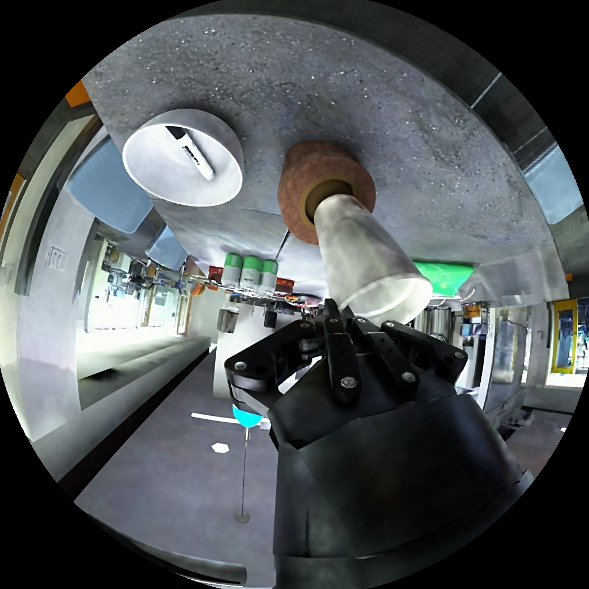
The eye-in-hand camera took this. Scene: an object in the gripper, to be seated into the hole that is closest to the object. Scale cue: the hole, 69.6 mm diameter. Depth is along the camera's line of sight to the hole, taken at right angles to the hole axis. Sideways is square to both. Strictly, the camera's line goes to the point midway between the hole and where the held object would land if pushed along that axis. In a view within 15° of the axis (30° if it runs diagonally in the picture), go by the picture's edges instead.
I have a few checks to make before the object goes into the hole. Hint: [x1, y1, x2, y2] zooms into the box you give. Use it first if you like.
[260, 120, 490, 350]
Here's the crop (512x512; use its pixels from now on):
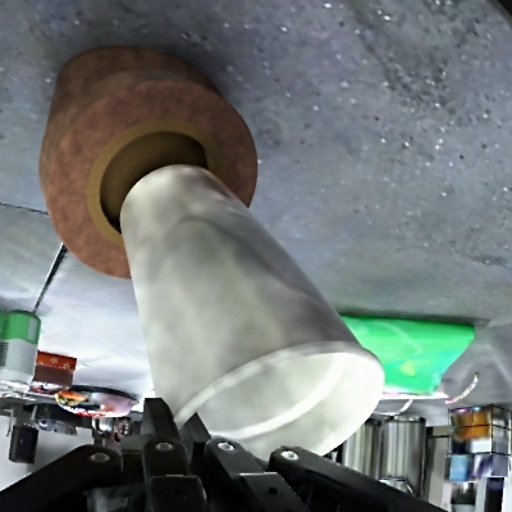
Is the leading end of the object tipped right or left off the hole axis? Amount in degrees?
6 deg right
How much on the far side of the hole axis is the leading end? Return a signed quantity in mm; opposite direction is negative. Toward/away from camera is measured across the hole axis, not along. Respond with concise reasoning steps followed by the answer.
Leading end at (175, 213), hole at (160, 189)
Gap along the axis ≈ 3.4 mm
Pushed straight in, it lands at (172, 210)
Its miss has a component of 24.6 px to the far side
Scale that way ≈ 1.46 px/mm
Offset = 24.6 / 1.46 = 16.8 mm
Final answer: 16.8
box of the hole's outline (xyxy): [99, 130, 216, 241]
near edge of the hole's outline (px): (122, 146)
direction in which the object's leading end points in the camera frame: [-0.13, -0.79, 0.61]
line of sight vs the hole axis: 32 deg
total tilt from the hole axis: 6 deg
